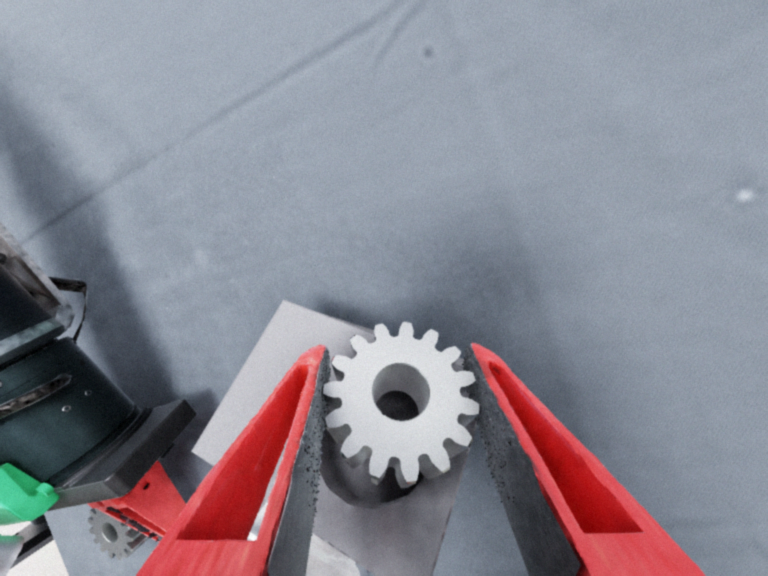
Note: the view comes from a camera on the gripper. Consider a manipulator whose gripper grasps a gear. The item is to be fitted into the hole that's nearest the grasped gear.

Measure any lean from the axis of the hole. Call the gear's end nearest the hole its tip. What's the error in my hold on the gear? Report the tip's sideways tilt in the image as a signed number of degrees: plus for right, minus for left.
-12°

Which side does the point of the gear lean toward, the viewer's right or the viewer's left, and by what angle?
The viewer's left, 12°

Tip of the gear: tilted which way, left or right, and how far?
12° to the left

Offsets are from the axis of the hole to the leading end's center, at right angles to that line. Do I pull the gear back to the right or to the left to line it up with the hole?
left

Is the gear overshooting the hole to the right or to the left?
right

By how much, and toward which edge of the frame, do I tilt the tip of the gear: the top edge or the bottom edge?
7° toward the top edge

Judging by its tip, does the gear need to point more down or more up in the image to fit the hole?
up

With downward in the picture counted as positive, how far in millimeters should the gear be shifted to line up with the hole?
+6.0 mm
